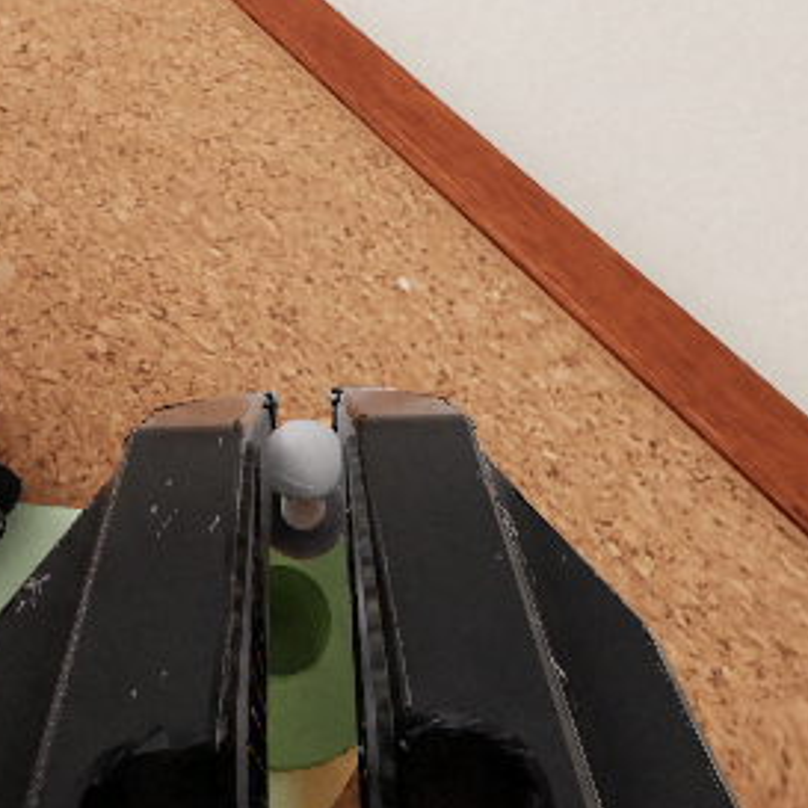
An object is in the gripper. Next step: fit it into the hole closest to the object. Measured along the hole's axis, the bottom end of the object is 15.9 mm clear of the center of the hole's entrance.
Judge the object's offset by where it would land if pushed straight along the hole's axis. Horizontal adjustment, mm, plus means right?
-0.8 mm
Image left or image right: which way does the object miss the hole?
Image right
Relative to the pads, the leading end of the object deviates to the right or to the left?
Left
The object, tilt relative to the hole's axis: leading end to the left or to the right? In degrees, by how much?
5° right
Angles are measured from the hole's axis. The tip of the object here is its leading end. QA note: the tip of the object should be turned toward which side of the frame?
Left
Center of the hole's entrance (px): (278, 618)
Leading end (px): (301, 563)
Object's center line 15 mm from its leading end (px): (303, 500)
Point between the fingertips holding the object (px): (303, 416)
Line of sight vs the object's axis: 20°
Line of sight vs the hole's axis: 19°
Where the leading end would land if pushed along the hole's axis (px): (286, 620)
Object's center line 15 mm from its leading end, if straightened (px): (319, 496)
